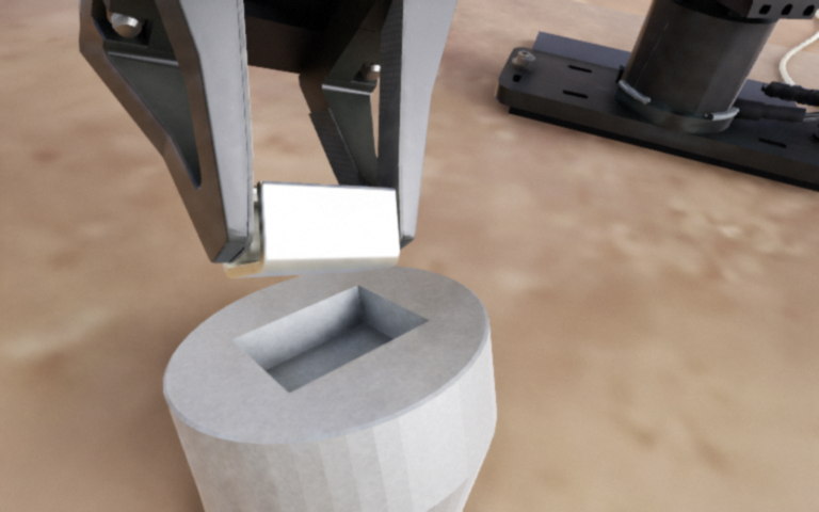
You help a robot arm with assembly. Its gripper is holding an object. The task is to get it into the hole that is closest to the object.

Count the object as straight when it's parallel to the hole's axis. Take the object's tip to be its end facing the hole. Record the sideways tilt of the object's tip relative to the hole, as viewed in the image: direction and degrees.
Left, 8°
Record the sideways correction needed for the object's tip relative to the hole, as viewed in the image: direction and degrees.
Right, 8°
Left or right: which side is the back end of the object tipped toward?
Right
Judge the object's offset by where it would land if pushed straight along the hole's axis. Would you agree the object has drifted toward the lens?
Yes
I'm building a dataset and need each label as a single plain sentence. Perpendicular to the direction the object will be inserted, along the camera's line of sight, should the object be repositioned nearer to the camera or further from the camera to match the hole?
It should be repositioned further from the camera.
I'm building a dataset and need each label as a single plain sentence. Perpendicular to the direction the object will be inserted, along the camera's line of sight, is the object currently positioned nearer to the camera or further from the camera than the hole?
It is positioned nearer to the camera.
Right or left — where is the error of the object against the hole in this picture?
Left
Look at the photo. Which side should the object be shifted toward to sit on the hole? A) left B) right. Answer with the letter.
B
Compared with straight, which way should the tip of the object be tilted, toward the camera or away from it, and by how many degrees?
Away from the camera, 24°
